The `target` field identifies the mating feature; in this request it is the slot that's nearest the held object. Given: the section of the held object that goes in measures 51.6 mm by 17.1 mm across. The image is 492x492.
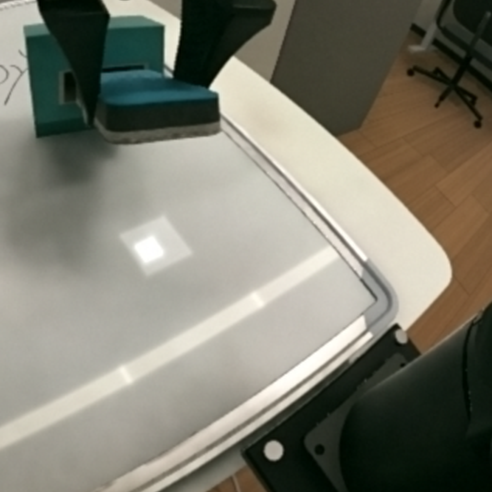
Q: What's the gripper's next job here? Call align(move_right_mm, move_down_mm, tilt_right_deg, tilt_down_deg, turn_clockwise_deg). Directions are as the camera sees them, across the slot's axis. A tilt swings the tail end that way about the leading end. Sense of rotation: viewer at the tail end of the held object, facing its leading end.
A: align(-4.6, -2.0, 0, 9, 0)
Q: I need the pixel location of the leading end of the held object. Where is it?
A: (112, 85)
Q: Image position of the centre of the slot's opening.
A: (105, 82)
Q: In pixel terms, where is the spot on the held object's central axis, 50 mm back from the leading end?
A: (133, 96)
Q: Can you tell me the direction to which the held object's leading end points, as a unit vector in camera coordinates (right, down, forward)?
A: [-0.29, -0.51, 0.81]
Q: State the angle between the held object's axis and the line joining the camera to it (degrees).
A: 14°
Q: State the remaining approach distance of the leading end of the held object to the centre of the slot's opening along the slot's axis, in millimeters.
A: Hard to tell at this size: probably 0 to 24 mm. A closer look would help.
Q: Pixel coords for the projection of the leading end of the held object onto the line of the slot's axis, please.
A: (105, 83)
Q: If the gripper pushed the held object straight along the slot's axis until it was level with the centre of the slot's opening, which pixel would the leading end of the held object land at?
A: (112, 84)
